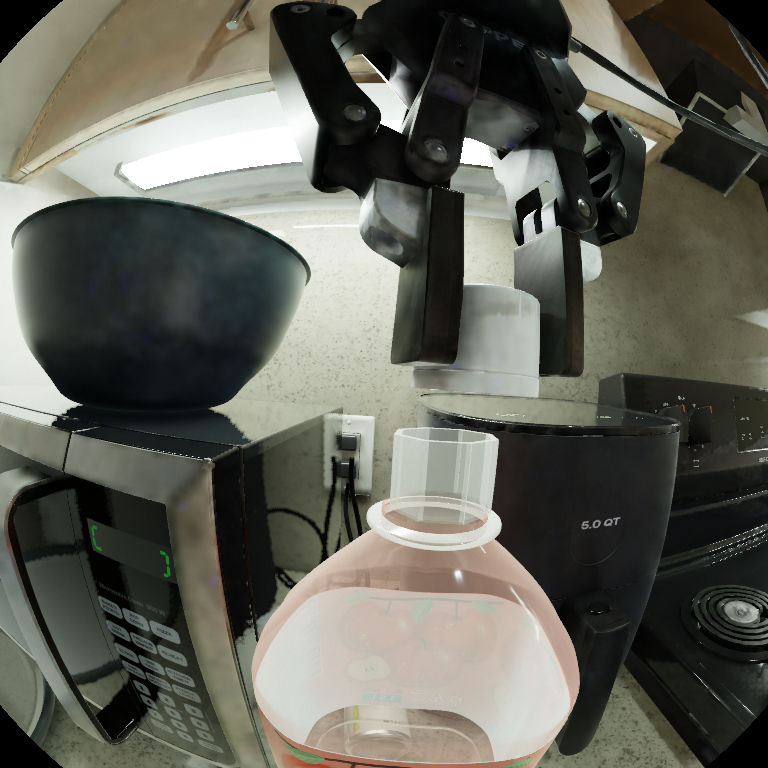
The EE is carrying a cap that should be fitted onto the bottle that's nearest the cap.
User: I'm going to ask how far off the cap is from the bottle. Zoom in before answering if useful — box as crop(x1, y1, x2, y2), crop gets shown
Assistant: crop(290, 220, 580, 510)
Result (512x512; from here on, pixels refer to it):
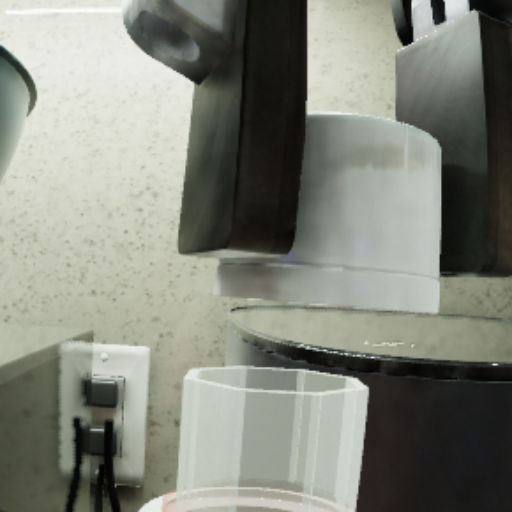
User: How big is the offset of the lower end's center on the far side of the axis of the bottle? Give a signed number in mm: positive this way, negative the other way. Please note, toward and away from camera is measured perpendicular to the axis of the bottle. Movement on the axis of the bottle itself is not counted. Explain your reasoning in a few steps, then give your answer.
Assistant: Lower end at (326,305), bottle at (276,378)
Gap along the axis ≈ 10.0 mm
Pushed straight on, it lands at (321,378)
Its miss has a component of 3.4 px to the far side
Scale that way ≈ 0.98 px/mm
Offset = 3.4 / 0.98 = 3.5 mm
=> +3.5
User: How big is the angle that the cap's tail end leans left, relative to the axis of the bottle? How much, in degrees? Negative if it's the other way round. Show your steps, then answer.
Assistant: Lower end at (326,305)
20 mm back along its center line: (334,161)
If it were straight, that would be at (331,161)
The difference has a component of 3.1 px right
At about 7.12 px/mm, that's 3.1 / 7.12 = 0.4 mm
Its tail end leans asin(0.4 / 20) = 1° that way, so its lower end points left
=> -1
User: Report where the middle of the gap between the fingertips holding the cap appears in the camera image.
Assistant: (352,268)
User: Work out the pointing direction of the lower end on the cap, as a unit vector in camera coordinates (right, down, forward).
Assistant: [-0.08, 1.00, 0.01]
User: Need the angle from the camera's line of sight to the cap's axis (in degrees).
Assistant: 89
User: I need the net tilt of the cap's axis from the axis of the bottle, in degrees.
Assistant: 1
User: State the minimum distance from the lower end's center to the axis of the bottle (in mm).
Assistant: 7.0
